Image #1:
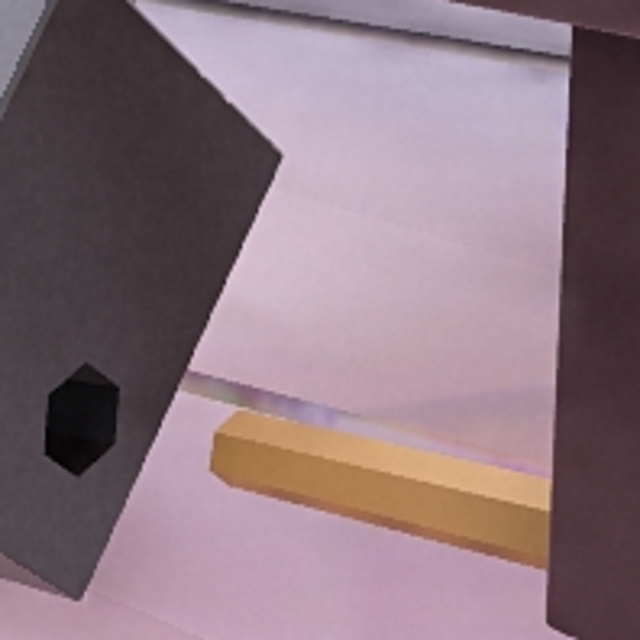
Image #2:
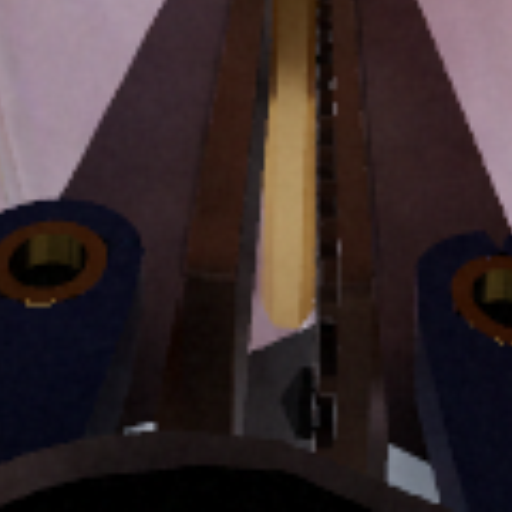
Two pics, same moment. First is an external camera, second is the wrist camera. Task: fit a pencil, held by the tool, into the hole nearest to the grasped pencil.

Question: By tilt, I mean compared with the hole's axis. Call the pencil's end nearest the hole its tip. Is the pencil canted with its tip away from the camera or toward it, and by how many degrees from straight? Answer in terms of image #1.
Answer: Tip toward the camera, 3°
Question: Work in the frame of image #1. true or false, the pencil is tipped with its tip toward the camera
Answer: true
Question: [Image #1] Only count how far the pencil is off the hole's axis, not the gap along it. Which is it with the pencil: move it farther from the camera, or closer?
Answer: Move it closer to the camera, 5.9 mm.
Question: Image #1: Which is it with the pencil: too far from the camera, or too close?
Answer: Too far from the camera, 5.9 mm.
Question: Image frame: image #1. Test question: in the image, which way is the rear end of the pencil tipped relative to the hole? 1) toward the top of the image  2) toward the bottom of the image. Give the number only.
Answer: 2
